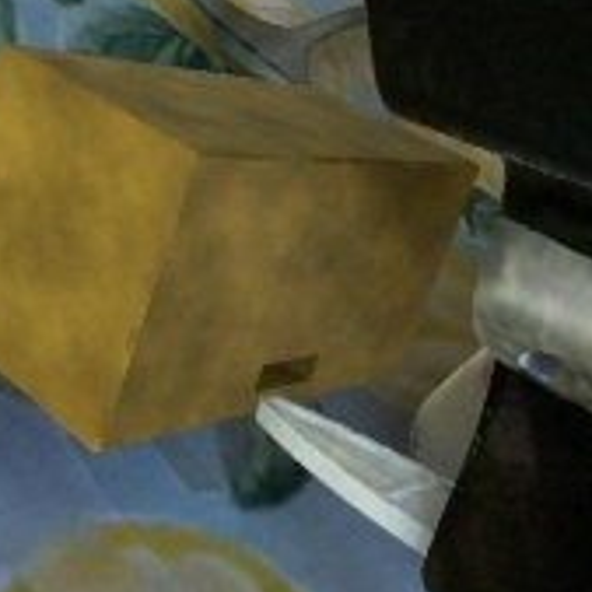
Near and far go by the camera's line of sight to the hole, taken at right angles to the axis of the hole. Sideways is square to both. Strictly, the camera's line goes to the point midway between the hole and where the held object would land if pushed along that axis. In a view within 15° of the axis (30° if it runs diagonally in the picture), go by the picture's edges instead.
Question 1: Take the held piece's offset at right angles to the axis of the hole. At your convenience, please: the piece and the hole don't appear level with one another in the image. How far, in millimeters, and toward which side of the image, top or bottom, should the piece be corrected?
Toward the top, 4.8 mm
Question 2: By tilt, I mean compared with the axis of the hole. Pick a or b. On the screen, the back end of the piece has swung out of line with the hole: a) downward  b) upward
b
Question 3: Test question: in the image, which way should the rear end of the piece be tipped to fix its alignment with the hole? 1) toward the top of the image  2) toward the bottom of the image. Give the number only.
2
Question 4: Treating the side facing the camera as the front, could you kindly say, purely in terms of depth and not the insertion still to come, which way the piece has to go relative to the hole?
Toward the back
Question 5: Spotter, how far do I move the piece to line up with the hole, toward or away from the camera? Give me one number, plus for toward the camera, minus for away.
-1.8 mm
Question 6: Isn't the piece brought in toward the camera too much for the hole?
Yes
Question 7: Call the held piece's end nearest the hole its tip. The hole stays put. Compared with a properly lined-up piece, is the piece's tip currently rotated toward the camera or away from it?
The tip is rotated 6.8° away from the camera.
